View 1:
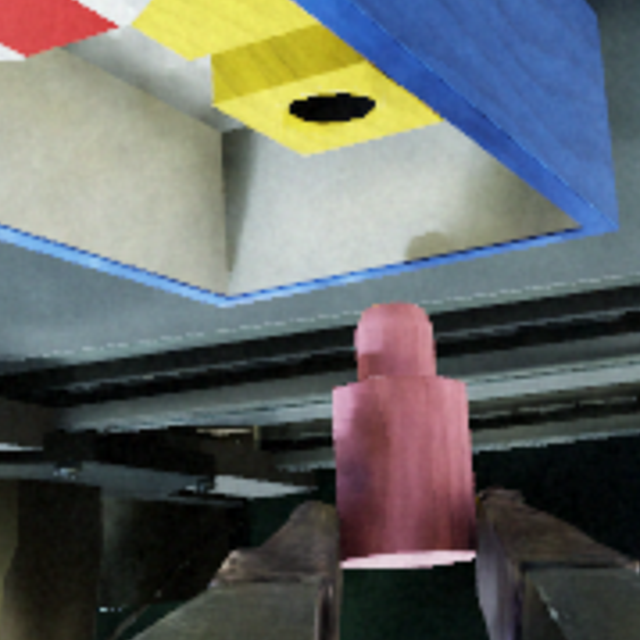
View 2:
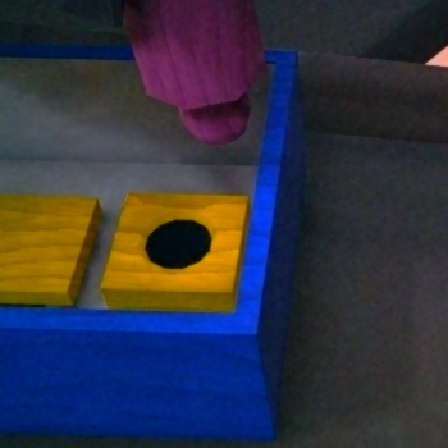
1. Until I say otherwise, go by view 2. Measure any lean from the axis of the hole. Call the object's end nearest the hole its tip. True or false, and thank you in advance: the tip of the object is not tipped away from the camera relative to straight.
True
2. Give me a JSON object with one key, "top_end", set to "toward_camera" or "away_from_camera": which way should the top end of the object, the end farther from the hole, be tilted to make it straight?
{"top_end": "toward_camera"}
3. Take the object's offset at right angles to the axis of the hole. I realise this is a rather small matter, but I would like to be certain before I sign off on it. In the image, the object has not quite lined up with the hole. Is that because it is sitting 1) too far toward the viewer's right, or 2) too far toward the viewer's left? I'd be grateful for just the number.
1
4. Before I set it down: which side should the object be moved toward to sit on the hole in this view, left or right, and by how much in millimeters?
Left, 10 millimeters
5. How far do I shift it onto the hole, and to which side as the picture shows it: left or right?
10 mm to the left
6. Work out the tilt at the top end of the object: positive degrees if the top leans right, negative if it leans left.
-3°
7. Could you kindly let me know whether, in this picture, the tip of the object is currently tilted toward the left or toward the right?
The tip is tilted toward the right.
